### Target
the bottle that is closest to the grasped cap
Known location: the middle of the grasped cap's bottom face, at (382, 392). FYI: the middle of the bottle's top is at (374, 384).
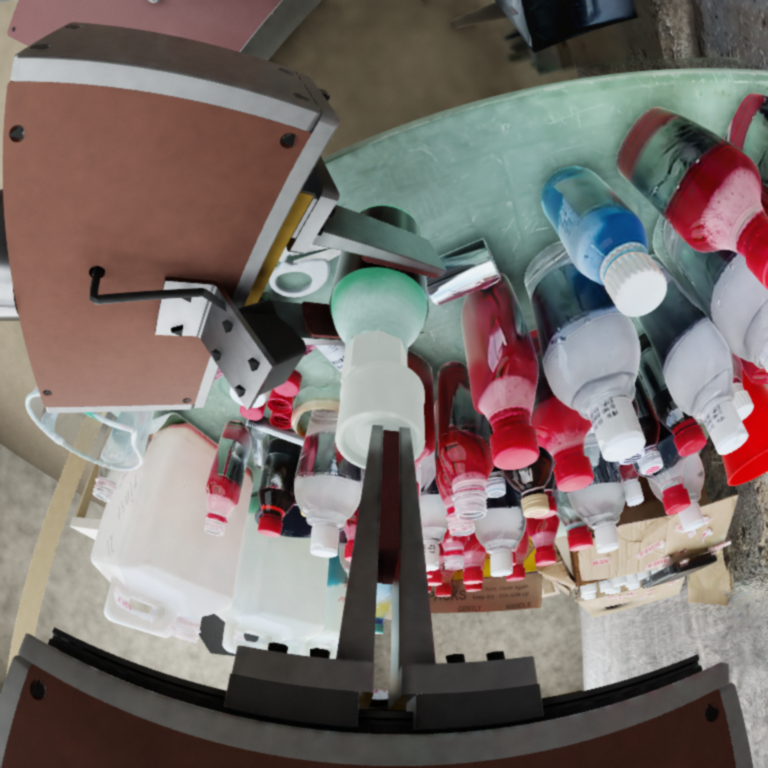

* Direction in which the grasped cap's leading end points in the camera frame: [0.03, -0.62, 0.78]
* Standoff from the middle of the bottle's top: 5.3 mm
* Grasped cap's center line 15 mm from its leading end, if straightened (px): (381, 426)
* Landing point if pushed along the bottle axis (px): (383, 381)
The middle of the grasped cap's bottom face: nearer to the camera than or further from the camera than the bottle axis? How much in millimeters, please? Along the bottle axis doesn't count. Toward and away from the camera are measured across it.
Nearer, 1.9 mm
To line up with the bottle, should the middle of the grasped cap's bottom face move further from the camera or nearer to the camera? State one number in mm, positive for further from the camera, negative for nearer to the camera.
1.9
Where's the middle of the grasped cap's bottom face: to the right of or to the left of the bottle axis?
Right
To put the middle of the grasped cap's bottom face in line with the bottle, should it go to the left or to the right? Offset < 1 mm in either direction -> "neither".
Left
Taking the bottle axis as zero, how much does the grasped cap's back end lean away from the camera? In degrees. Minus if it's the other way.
-12
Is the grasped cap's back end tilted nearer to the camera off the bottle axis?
Yes
